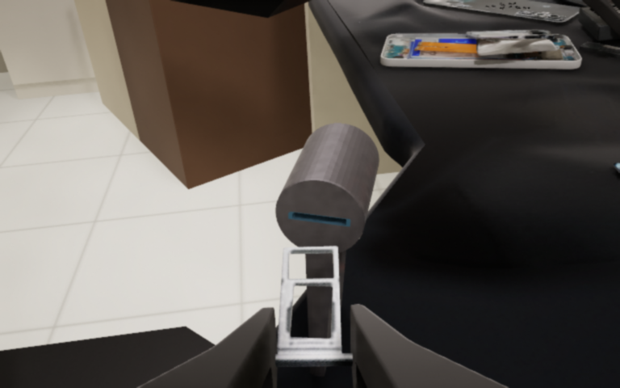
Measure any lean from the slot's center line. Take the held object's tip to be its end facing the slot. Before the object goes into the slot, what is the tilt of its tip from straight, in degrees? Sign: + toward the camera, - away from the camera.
+12.6°
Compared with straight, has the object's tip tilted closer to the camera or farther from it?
Closer to the camera.
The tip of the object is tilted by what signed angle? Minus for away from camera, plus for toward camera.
+12.6°
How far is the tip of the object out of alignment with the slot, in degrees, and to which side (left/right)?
15.9 degrees, left
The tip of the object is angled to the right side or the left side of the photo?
It is angled to the left side.
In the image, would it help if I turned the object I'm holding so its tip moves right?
Yes
